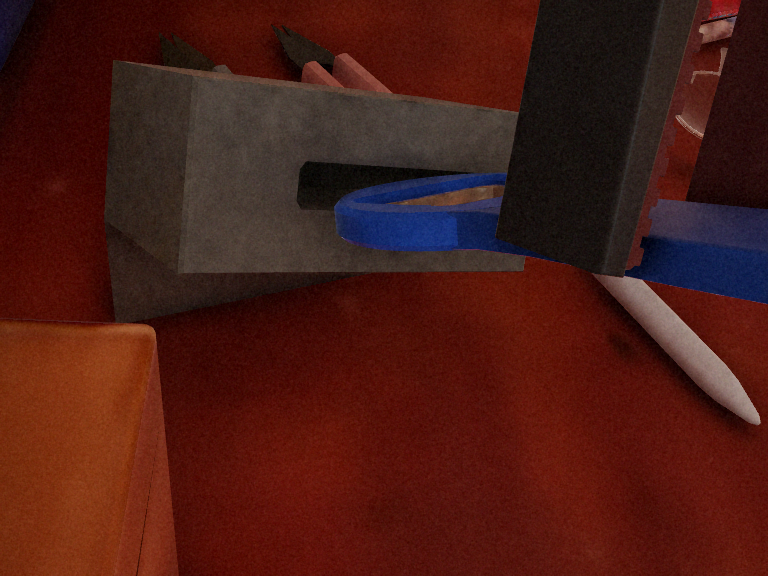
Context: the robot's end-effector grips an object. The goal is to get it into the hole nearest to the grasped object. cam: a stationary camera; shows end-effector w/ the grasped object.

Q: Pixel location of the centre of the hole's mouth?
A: (402, 190)

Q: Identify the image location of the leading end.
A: (389, 197)

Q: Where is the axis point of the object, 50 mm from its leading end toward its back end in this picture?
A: (547, 220)

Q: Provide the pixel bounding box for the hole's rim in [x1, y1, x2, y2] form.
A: [295, 160, 496, 216]

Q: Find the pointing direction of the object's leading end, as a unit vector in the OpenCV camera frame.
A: [-0.55, -0.16, 0.82]

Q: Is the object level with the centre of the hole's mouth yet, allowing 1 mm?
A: yes

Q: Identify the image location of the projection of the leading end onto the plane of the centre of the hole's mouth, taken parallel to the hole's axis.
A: (387, 197)

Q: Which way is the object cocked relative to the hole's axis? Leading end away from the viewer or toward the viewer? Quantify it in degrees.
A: toward, 0.2°

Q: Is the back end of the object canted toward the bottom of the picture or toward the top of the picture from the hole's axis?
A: up

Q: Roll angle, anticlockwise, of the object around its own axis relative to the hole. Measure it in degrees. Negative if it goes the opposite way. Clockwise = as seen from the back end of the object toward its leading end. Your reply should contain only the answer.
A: 11.0

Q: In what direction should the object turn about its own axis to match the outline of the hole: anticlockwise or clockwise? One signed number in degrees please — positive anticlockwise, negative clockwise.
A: -11.0

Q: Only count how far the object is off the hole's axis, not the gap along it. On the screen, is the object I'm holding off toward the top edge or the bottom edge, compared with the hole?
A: bottom

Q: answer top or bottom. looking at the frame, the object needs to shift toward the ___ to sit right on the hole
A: top

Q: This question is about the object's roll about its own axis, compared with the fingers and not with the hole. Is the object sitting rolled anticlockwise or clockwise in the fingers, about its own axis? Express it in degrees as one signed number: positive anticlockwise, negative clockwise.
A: 17.0

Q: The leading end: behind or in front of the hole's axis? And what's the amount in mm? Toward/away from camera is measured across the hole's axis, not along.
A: in front, 3.2 mm
